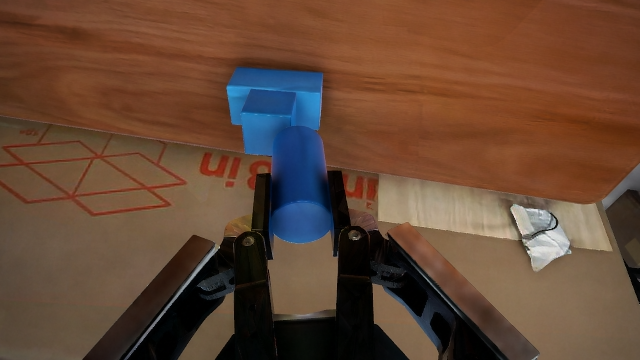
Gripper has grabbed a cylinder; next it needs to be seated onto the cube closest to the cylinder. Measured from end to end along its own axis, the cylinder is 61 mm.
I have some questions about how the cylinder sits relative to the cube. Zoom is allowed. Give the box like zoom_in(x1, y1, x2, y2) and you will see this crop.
zoom_in(190, 50, 400, 260)
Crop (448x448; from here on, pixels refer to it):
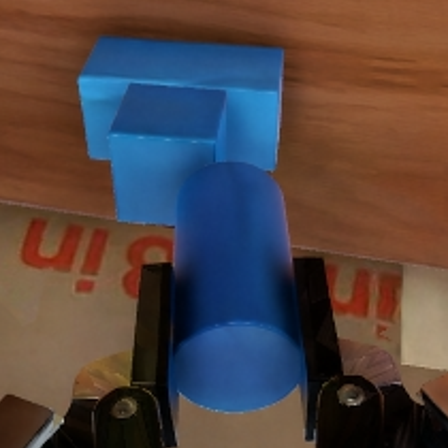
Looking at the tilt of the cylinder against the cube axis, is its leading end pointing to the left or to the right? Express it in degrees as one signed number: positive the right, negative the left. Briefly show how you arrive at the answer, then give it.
Leading end at (230, 205)
50 mm back along its center line: (235, 334)
If it were straight, that would be at (207, 337)
The difference has a component of 26.6 px to the right
At about 4.39 px/mm, that's 26.6 / 4.39 = 6.1 mm
Its rear end leans asin(6.1 / 50) = 7° that way, so its leading end points to the left
Answer: -7
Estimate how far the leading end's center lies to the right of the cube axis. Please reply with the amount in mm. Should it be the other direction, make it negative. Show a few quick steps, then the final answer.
Leading end at (230, 205), cube at (163, 184)
Gap along the axis ≈ 4.0 mm
Pushed straight on, it lands at (231, 197)
Its miss has a component of 69.3 px to the right
Scale that way ≈ 3.61 px/mm
Offset = 69.3 / 3.61 = 19.2 mm
Answer: 19.2
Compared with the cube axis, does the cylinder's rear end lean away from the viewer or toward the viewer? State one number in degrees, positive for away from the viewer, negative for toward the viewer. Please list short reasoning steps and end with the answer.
Leading end at (230, 205)
50 mm back along its center line: (235, 334)
If it were straight, that would be at (207, 337)
The difference has a component of 7.1 px toward the viewer
At about 3.02 px/mm, that's 7.1 / 3.02 = 2.4 mm
Its rear end leans asin(2.4 / 50) = 3° that way, so its leading end points away from the viewer
Answer: -3
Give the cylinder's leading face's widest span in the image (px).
108
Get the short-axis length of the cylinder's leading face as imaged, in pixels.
87
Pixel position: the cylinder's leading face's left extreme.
(176, 196)
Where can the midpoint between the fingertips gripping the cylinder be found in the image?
(234, 287)
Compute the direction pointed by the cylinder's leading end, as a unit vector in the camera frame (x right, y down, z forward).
[-0.07, -0.66, 0.75]
